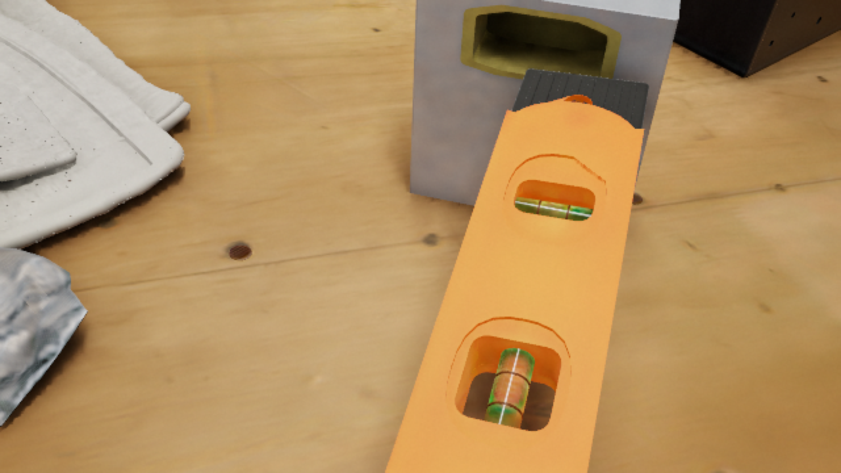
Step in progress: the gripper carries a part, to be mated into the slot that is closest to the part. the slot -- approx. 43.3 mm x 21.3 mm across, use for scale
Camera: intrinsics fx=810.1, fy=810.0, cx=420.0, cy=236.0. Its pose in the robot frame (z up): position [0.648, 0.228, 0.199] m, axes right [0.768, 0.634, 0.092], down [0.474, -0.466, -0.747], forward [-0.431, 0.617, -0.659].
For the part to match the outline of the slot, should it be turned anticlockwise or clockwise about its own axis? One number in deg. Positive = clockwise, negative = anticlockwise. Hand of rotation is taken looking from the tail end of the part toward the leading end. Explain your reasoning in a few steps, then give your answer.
Across its leading end, its midline runs from (526, 76) to (647, 92)
Matched to the slot, that would run from (527, 74) to (647, 94)
So it's rolled about 3° anticlockwise
So: 3
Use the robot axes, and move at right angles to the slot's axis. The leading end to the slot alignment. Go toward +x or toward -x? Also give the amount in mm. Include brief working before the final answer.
Move to the right ≈ -18.6 mm, along [0.91, 0.40, -0.06]
Move further from the camera ≈ -5.1 mm, along [-0.05, -0.02, -1.00]
x: -18.6 × 0.91 + -5.1 × -0.05 = -16.7 mm
So: -x, 16.7 mm
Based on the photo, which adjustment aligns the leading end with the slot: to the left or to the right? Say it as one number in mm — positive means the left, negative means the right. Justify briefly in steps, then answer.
Leading end at (586, 84), slot at (538, 47)
Gap along the axis ≈ 5.9 mm
Pushed straight in, it lands at (588, 75)
Its miss has a component of 56.5 px to the right
Scale that way ≈ 3.04 px/mm
Offset = 56.5 / 3.04 = 18.6 mm
So: 18.6
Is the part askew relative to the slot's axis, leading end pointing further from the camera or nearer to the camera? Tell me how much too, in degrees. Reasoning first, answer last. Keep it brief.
Leading end at (586, 84)
50 mm back along its center line: (559, 191)
If it were straight, that would be at (565, 169)
The difference has a component of 23.6 px further from the camera
At about 2.89 px/mm, that's 23.6 / 2.89 = 8.2 mm
Its tail end leans asin(8.2 / 50) = 9° that way, so its leading end points nearer to the camera
So: Nearer, 9°
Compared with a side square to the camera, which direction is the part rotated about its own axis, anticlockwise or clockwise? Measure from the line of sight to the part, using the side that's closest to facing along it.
Anticlockwise
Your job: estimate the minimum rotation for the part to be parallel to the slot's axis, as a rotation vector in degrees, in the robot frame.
[-9, -4, 0]
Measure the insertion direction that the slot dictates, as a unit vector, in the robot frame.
[-0.40, 0.91, 0.00]
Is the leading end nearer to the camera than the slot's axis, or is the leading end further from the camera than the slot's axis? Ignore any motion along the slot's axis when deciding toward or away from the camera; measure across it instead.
Further
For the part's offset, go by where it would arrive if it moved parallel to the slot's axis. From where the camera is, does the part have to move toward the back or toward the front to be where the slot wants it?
front
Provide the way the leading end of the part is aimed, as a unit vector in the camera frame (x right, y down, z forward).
[0.28, -0.73, 0.62]
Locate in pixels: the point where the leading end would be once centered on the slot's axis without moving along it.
(535, 55)
